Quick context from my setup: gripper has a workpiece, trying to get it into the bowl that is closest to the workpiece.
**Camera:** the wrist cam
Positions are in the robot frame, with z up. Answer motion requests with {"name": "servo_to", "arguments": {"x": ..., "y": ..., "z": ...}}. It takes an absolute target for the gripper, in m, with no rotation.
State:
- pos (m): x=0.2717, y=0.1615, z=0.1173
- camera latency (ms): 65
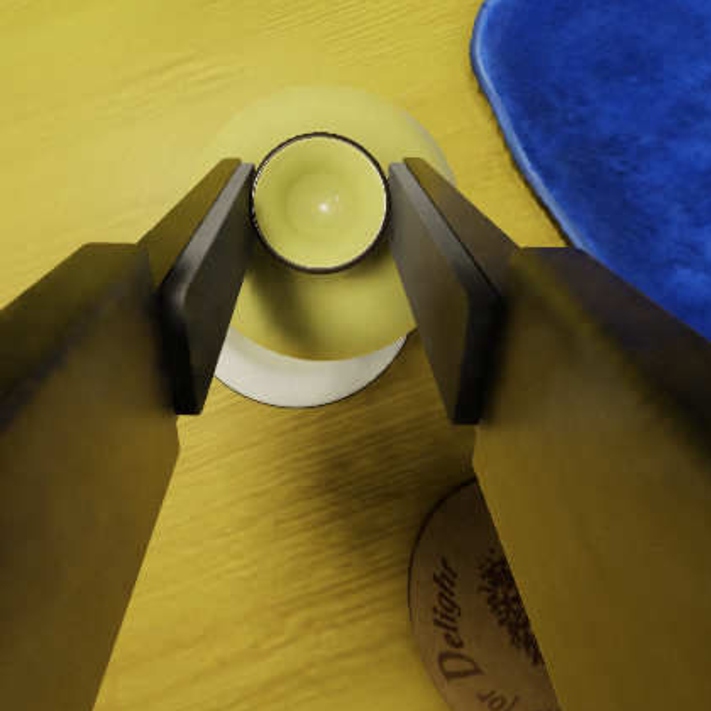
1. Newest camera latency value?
65 ms
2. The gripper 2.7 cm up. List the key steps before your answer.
Now at x=0.2717, y=0.1615, z=0.1173
Move by x=0.0000, y=0.0000, z=0.0270
x: 0.2717 + 0.0000 = 0.2717
y: 0.1615 + 0.0000 = 0.1615
z: 0.1173 + 0.0270 = 0.1443
=> {"name": "servo_to", "arguments": {"x": 0.2717, "y": 0.1615, "z": 0.1443}}
